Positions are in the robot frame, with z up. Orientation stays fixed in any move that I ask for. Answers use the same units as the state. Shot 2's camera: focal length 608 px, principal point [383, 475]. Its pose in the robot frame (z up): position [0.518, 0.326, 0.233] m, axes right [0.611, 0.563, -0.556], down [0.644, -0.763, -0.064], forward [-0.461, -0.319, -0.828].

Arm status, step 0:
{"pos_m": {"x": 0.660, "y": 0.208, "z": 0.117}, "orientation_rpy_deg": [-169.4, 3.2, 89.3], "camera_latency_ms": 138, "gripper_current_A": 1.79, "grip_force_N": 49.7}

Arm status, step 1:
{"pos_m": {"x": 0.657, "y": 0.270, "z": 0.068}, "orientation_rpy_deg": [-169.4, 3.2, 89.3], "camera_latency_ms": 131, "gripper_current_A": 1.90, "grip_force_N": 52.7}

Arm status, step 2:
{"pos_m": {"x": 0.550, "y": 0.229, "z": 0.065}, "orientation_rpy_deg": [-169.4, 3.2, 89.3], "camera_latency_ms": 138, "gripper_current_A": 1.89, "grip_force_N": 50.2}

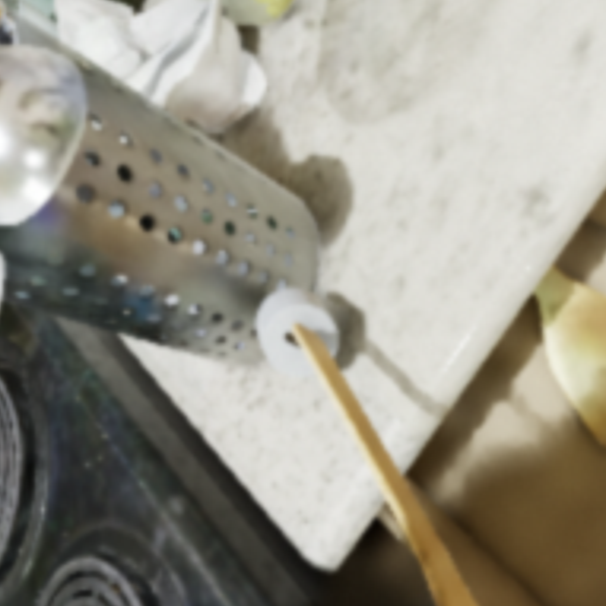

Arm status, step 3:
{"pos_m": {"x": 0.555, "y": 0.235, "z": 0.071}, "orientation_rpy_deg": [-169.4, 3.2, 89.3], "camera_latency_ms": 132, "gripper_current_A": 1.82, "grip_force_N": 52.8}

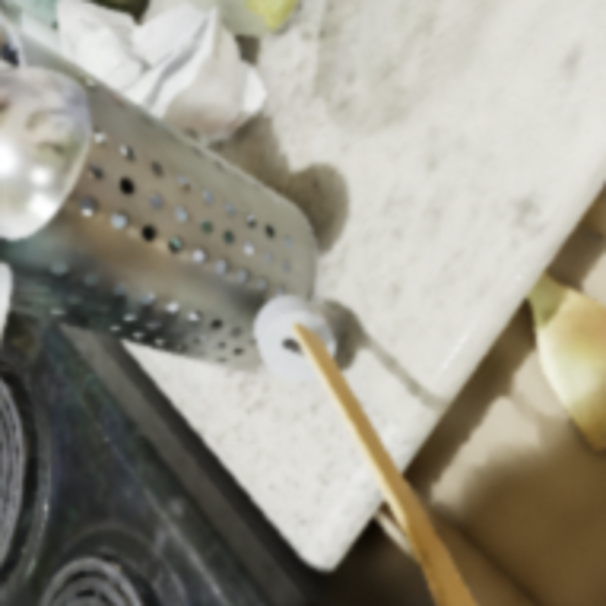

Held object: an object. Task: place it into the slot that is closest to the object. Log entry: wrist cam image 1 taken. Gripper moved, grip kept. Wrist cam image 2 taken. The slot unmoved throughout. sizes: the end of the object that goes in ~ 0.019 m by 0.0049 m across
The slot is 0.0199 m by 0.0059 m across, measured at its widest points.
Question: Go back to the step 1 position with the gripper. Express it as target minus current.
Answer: {"x": 0.102, "y": 0.035, "z": -0.003}
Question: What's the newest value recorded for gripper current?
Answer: 1.82 A
